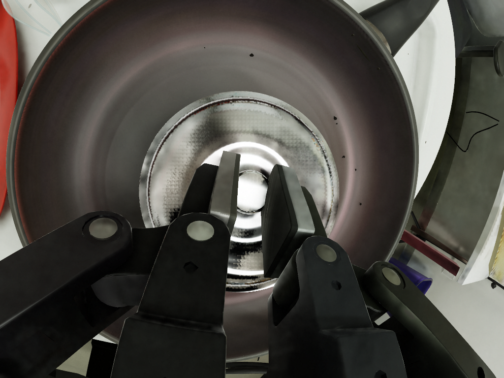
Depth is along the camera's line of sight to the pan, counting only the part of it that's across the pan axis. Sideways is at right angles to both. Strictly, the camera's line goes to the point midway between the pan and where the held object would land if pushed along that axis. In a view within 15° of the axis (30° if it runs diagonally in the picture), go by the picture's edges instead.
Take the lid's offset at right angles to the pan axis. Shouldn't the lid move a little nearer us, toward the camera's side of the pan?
No
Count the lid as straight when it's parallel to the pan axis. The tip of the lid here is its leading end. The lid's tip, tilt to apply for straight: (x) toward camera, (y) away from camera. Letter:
x
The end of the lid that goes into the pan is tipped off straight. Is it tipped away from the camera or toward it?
away
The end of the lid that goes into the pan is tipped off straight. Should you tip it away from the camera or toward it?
toward
